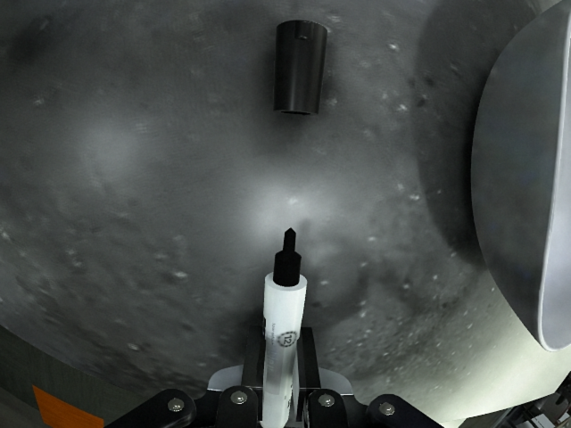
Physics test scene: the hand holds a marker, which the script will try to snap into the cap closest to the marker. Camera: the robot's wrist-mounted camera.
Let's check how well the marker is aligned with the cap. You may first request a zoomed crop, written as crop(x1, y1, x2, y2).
crop(130, 60, 450, 380)
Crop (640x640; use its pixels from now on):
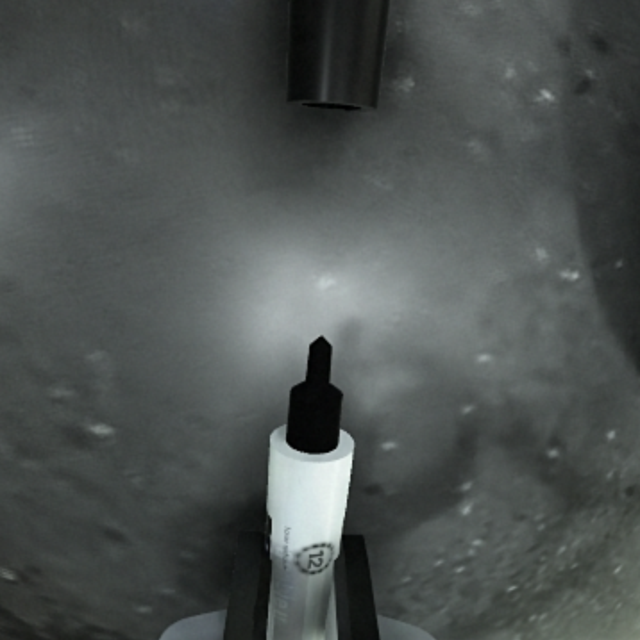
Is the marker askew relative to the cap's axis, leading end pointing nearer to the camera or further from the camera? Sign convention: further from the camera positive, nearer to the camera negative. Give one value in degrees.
-1
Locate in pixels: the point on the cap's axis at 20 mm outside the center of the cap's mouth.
(323, 218)
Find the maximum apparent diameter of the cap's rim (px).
61 px
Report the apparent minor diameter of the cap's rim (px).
6 px
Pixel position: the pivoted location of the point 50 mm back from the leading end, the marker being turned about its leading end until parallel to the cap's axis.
(302, 558)
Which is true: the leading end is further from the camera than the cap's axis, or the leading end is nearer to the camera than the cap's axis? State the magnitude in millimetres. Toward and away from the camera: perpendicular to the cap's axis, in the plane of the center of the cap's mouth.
Unclear from this view: somewhere between 10 mm nearer and 5 mm further. I'd look again from closer, or from another side.
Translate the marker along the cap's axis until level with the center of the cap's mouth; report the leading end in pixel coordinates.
(339, 103)
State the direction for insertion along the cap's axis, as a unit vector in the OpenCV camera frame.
[0.07, -0.96, -0.26]
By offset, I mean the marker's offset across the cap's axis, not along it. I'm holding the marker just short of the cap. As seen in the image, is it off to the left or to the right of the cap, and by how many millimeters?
To the right, 1 mm
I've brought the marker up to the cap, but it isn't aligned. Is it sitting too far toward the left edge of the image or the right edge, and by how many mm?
The right edge, 1 mm
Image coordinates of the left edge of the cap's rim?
(301, 104)
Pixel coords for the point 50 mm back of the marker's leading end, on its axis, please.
(301, 557)
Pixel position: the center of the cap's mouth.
(331, 106)
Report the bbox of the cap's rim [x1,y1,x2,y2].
[301, 102, 362, 109]
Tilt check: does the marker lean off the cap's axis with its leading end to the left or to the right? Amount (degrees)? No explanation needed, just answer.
0°
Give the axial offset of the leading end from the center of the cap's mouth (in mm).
40 mm
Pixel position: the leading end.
(321, 335)
